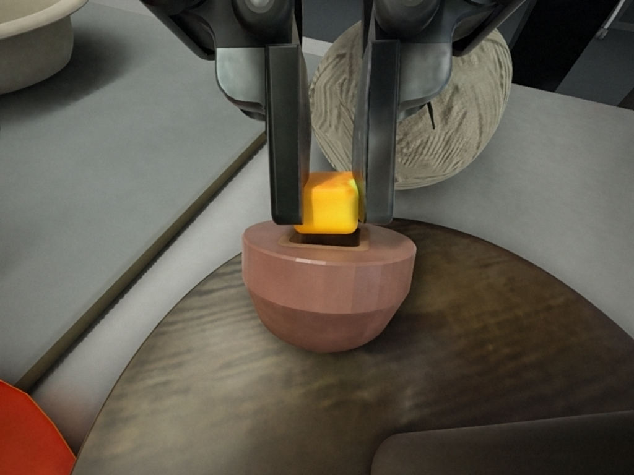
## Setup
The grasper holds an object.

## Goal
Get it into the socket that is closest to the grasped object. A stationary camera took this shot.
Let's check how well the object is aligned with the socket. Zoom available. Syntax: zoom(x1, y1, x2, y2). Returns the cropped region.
zoom(270, 160, 400, 290)
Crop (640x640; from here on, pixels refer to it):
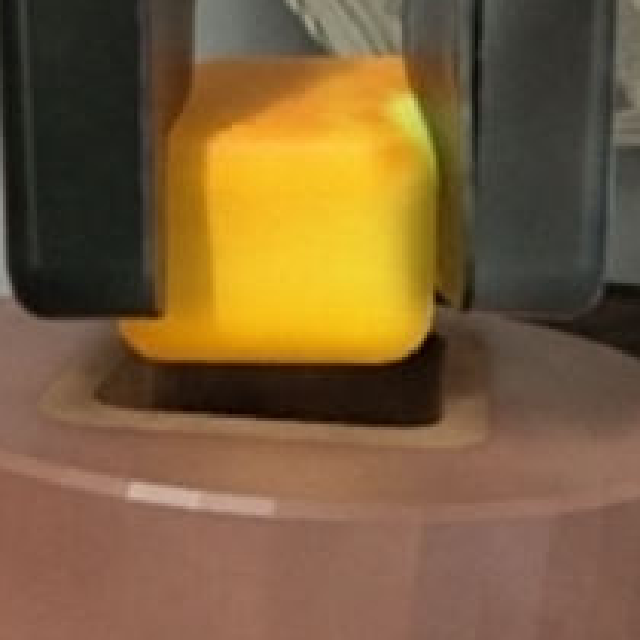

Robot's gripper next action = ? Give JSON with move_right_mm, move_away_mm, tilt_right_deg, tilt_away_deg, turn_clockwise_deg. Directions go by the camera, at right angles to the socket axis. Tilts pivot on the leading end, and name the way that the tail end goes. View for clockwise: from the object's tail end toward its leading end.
{"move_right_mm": -0.1, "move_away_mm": -0.1, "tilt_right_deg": 4, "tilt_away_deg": 11, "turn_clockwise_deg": 0}

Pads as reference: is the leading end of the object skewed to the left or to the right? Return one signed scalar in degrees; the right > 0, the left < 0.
0
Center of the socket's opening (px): [288, 363]
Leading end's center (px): [295, 302]
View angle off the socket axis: 76°
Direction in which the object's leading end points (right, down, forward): [0.02, 0.90, 0.43]
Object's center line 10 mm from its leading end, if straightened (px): [308, 125]
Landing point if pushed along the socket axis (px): [290, 363]
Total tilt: 12°
